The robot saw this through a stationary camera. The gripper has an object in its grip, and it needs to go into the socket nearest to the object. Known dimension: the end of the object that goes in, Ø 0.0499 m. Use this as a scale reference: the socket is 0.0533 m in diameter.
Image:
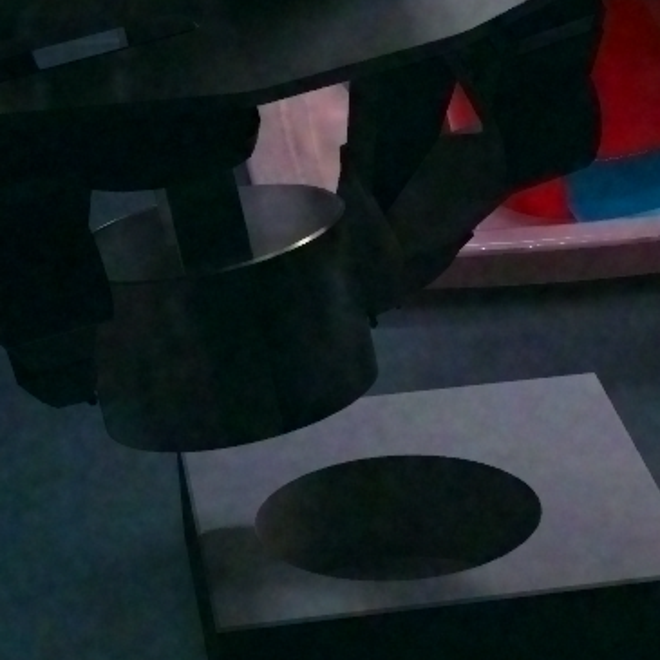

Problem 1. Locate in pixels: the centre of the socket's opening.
(398, 515)
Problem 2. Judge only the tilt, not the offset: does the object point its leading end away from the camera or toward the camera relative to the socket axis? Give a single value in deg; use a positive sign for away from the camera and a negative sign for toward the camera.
-3
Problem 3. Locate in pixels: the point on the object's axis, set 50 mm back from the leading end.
(180, 131)
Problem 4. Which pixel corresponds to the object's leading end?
(242, 395)
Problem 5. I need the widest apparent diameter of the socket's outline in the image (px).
287 px
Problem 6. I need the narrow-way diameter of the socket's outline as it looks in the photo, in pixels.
125 px
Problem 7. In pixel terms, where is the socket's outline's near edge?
(406, 580)
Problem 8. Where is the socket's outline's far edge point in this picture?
(391, 455)
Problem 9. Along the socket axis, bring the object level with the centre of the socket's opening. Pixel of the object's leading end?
(253, 534)
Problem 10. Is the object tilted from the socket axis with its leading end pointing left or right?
right
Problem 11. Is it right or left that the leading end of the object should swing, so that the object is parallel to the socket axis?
left
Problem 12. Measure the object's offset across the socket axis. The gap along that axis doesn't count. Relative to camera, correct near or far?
Far
